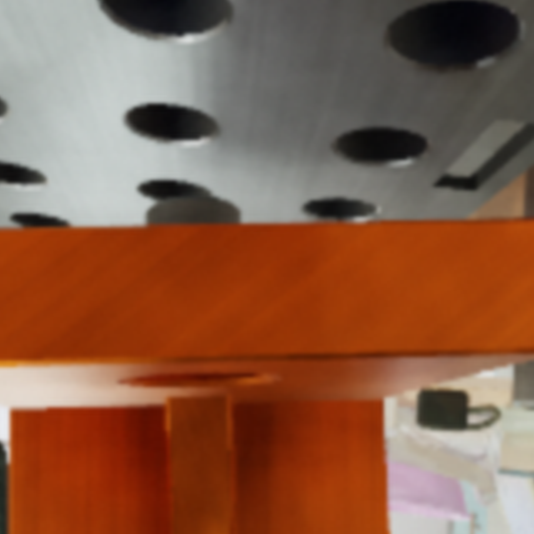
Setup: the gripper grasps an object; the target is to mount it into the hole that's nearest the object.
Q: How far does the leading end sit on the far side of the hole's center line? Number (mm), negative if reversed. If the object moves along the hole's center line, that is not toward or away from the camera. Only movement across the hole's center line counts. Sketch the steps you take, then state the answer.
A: Leading end at (193, 209), hole at (172, 125)
Gap along the axis ≈ 11.4 mm
Pushed straight in, it lands at (204, 104)
Its miss has a component of 25.2 px towards the camera
Scale that way ≈ 3.82 px/mm
Offset = 25.2 / 3.82 = 6.6 mm
So: -6.6
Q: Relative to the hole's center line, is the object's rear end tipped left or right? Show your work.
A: Leading end at (193, 209)
30 mm back along its center line: (200, 501)
If it were straight, that would be at (162, 499)
The difference has a component of 37.4 px right
At about 9.99 px/mm, that's 37.4 / 9.99 = 3.7 mm
Its rear end leans asin(3.7 / 30) = 7° that way, so its leading end points left
So: right
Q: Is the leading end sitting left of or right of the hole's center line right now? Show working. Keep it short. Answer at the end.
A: Leading end at (193, 209), hole at (172, 125)
Gap along the axis ≈ 11.4 mm
Pushed straight in, it lands at (204, 104)
Its miss has a component of 29.5 px right
Scale that way ≈ 9.15 px/mm
Offset = 29.5 / 9.15 = 3.2 mm
So: right
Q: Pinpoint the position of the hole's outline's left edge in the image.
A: (125, 119)
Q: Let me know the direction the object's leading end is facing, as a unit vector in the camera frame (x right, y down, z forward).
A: [-0.03, -0.99, 0.10]
